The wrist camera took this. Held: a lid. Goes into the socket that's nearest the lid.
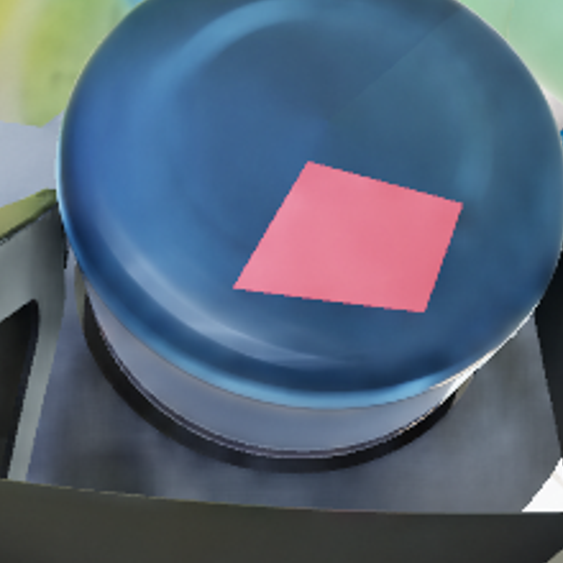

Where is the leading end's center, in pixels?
[294, 255]

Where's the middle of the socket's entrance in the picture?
[287, 270]

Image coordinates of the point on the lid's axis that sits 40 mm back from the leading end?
[327, 122]

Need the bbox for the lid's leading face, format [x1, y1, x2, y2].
[87, 89, 491, 458]

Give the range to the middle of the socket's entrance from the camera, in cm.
14.5 cm

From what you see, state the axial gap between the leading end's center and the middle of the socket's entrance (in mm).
6.2 mm

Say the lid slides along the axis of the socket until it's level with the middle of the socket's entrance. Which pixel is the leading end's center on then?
[290, 274]

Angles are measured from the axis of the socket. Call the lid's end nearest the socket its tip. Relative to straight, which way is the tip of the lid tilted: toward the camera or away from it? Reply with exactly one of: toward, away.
away

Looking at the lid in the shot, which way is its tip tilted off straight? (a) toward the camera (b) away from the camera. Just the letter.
b
